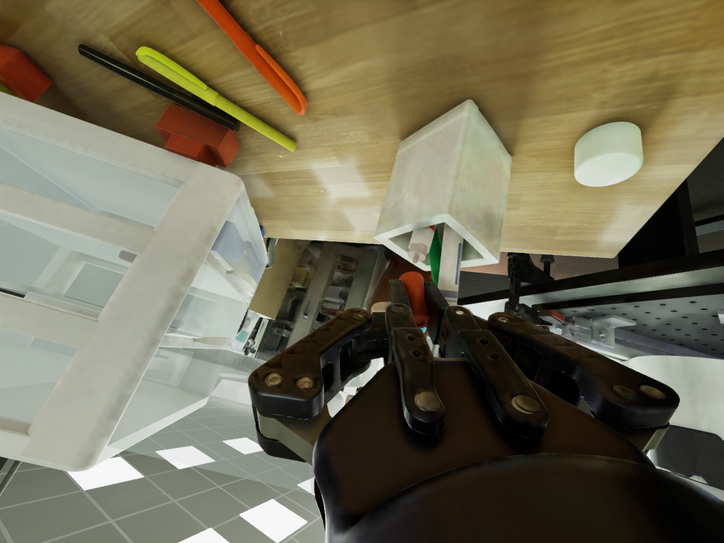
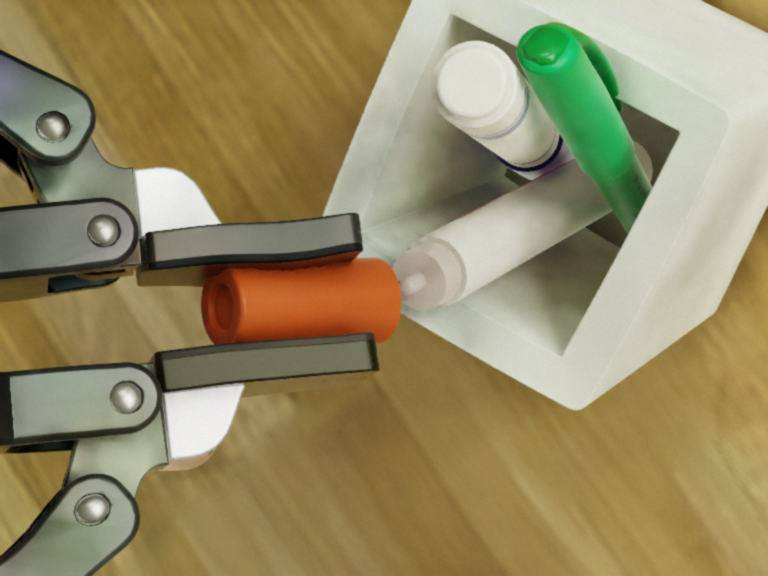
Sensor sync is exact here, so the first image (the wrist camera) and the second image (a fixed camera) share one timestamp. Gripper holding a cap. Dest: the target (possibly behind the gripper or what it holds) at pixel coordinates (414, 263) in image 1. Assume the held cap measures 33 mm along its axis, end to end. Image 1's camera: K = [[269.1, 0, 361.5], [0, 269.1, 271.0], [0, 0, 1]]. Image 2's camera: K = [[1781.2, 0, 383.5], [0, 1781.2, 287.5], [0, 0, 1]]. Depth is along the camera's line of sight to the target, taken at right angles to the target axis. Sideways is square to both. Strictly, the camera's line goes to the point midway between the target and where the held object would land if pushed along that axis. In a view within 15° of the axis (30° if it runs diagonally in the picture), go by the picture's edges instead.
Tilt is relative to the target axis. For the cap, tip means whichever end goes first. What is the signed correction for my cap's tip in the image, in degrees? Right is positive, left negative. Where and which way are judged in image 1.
15°
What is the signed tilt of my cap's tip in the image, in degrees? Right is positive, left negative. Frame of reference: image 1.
-15°
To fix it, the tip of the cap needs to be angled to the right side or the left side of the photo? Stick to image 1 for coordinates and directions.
It needs to be angled to the right side.
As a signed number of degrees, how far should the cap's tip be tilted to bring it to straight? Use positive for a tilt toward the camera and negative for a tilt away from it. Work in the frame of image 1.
+27°
